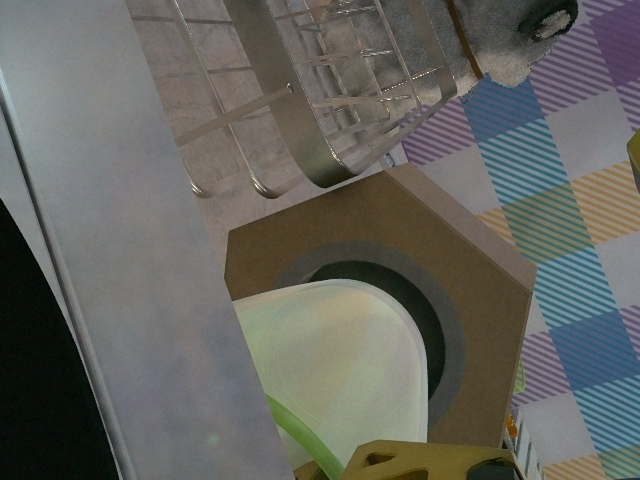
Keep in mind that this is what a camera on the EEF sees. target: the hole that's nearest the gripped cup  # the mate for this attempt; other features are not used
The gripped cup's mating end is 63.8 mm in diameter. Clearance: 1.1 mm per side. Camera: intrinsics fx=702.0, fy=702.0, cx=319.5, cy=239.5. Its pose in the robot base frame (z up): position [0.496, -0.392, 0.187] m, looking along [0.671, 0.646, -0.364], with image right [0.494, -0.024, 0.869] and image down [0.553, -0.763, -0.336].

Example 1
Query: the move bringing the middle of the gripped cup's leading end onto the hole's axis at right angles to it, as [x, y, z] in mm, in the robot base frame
[0.3, -0.3, -0.2]
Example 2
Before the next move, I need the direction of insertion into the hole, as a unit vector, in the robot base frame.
[0.69, 0.72, 0.00]
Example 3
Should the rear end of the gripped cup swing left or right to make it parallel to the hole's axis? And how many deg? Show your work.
Leading end at (345, 358)
50 mm back along its center line: (304, 408)
If it were straight, that would be at (294, 414)
The difference has a component of 9.4 px right
At about 3.28 px/mm, that's 9.4 / 3.28 = 2.9 mm
Its rear end leans asin(2.9 / 50) = 3° that way, so its leading end points left
Answer: left, 3°
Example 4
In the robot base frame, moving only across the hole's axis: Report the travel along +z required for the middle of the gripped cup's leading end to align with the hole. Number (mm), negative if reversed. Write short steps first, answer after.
Move right ≈ 0.0 mm, along [0.29, -0.27, 0.92]
Move down in the image ≈ 0.5 mm, along [0.66, -0.64, -0.40]
z: 0.0 × 0.92 + 0.5 × -0.4 = -0.2 mm
Answer: -0.2
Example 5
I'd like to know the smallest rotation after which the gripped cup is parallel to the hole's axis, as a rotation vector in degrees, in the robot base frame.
[3, -3, 1]
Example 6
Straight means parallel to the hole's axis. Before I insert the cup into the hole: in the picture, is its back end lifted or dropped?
Lifted
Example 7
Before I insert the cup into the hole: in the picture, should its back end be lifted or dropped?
Dropped
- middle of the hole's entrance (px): (357, 345)
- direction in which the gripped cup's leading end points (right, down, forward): [0.27, -0.12, 0.96]
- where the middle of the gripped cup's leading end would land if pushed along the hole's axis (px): (357, 344)
